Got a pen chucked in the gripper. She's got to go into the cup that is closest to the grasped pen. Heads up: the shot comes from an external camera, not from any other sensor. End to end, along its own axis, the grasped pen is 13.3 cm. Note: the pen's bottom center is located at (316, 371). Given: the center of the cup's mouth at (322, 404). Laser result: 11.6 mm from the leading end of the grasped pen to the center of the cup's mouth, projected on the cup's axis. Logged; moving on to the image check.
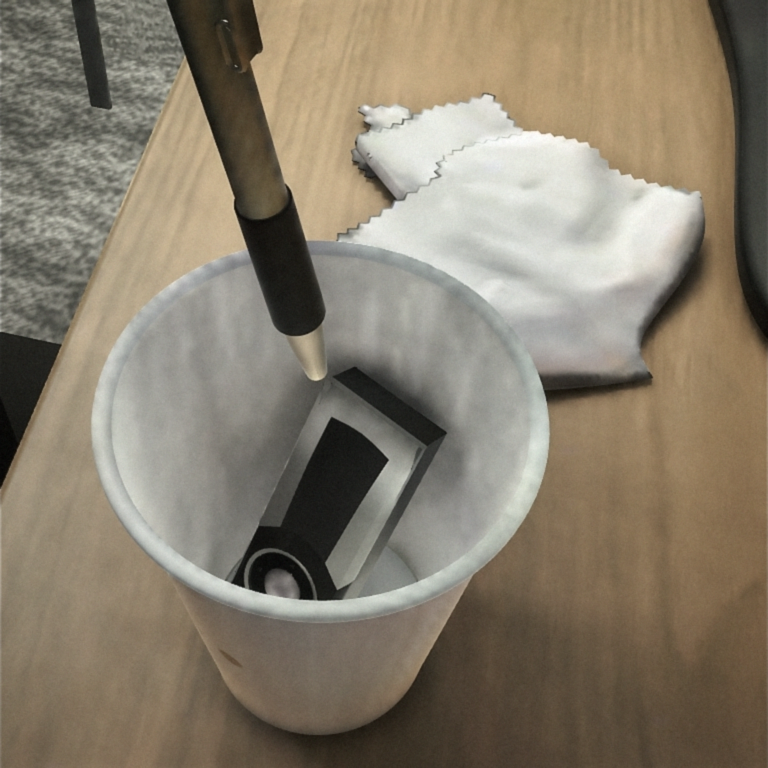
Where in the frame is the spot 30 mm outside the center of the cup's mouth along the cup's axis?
(324, 306)

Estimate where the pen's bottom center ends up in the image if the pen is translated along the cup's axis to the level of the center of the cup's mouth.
(316, 406)

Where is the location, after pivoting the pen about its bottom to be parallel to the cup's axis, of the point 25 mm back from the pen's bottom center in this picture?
(317, 283)

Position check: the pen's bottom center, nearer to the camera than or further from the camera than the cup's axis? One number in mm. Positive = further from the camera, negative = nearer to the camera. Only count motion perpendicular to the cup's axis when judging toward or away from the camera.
-0.6

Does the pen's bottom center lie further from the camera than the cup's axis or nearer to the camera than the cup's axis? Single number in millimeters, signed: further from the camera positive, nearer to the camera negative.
-0.6

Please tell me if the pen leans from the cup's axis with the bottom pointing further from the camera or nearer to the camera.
Further

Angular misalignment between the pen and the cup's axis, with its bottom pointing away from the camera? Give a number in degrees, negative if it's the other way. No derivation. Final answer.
4

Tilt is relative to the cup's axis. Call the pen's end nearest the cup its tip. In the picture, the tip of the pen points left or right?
right

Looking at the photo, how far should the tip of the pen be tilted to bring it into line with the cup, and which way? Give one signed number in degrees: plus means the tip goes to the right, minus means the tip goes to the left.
-10°

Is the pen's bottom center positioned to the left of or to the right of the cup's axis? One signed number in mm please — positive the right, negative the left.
-1.2

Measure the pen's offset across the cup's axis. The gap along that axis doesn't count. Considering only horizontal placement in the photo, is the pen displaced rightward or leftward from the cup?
It's displaced leftward.
